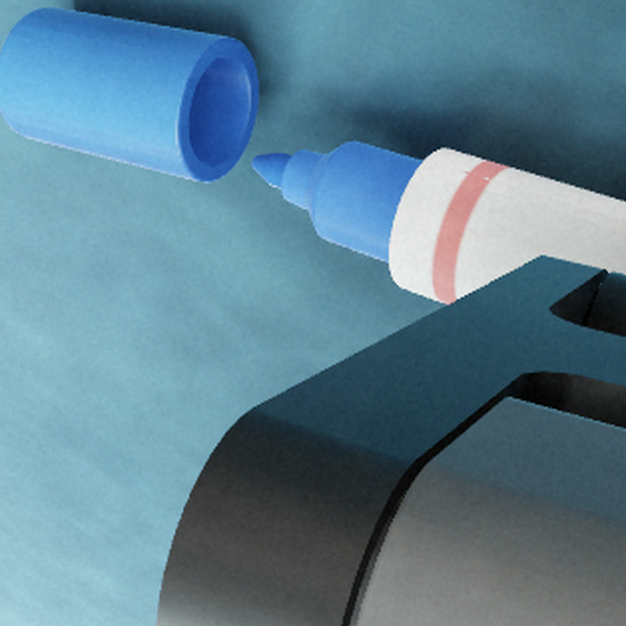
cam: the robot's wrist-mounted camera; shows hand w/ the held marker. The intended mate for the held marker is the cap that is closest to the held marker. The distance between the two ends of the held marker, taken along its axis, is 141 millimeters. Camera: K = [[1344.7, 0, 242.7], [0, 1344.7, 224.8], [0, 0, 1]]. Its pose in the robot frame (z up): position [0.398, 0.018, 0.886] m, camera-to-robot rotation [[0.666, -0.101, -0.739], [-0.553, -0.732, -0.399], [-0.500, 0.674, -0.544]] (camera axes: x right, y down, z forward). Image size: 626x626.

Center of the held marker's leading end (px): (254, 161)
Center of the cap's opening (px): (220, 111)
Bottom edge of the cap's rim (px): (209, 164)
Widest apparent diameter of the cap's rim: 109 px
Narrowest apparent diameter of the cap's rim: 57 px
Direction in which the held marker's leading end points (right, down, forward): [-0.81, -0.30, 0.50]
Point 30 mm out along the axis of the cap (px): (433, 156)
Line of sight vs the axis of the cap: 58 degrees
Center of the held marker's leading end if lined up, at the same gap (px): (237, 114)
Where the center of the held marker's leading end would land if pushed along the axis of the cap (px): (238, 157)

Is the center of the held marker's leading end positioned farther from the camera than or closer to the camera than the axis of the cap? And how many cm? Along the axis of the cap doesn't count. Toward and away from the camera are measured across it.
Farther, 0.68 cm

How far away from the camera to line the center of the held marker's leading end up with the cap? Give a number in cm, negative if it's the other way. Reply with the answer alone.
-0.68

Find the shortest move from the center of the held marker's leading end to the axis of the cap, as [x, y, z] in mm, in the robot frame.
[3.7, 7.9, 0.6]

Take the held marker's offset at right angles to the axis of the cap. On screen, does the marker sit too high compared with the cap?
No

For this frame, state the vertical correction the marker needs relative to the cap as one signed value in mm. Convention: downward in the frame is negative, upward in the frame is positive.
+5.5 mm

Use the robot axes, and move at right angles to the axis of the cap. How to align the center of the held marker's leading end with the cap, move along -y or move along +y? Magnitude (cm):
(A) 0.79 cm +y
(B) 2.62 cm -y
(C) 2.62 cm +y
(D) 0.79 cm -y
A

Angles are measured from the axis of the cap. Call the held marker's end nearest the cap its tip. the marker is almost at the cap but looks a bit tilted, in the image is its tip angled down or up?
its tip is angled up.

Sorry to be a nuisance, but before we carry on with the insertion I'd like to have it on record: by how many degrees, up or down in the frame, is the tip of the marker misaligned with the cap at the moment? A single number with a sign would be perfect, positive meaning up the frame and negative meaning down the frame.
+5°

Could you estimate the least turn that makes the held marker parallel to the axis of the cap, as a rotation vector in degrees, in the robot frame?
[2, 3, 3]

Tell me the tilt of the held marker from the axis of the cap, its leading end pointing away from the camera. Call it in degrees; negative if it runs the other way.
1

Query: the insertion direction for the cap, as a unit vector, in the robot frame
[-0.90, 0.43, 0.00]
